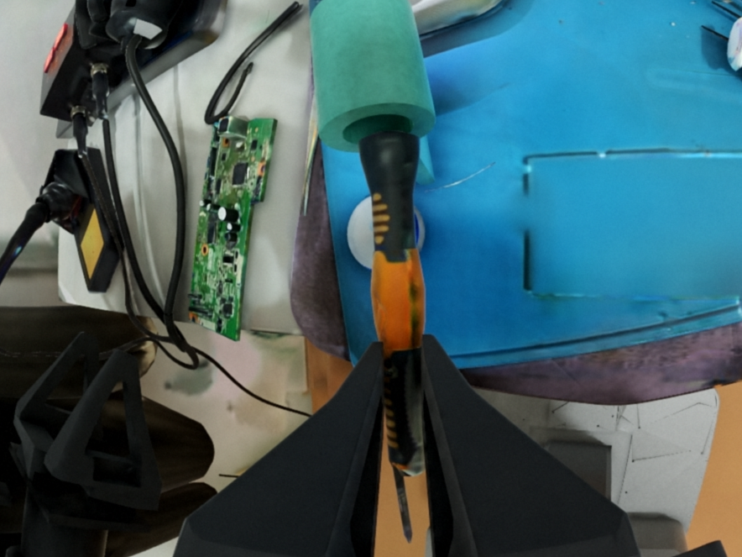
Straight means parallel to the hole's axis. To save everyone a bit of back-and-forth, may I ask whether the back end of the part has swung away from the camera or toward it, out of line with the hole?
Away
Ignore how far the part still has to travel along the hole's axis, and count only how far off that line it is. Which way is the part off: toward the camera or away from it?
Away from the camera, 2 mm.
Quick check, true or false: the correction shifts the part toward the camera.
True
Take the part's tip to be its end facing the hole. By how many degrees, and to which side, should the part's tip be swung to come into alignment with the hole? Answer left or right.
5 degrees, left
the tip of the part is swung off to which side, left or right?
right
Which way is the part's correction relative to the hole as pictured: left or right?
Left
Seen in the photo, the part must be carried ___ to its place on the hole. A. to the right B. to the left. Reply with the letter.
B
